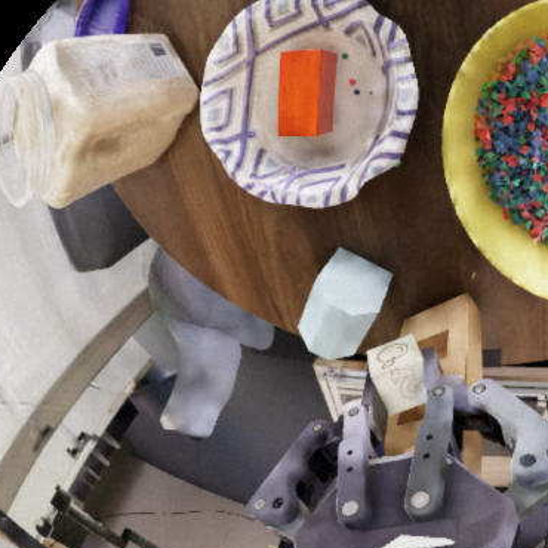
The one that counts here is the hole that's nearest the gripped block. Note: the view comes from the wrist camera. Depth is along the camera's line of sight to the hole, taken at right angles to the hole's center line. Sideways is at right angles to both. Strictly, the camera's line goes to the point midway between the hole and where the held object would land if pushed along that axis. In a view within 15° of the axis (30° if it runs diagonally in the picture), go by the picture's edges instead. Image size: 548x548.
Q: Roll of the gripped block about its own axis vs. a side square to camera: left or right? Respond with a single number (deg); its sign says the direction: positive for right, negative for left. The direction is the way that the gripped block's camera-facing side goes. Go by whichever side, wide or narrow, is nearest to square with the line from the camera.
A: -4
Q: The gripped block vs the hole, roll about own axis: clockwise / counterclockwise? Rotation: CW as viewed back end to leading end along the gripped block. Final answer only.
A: counterclockwise
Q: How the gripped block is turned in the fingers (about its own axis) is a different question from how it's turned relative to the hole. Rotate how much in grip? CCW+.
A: -11°
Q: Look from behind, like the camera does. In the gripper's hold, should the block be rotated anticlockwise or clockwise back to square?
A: It should be rotated clockwise by 11 degrees.
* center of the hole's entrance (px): (421, 400)
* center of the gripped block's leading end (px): (409, 392)
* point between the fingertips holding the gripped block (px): (405, 368)
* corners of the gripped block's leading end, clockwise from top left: (383, 387), (426, 371), (438, 398), (389, 416)
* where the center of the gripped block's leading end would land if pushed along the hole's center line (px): (419, 403)
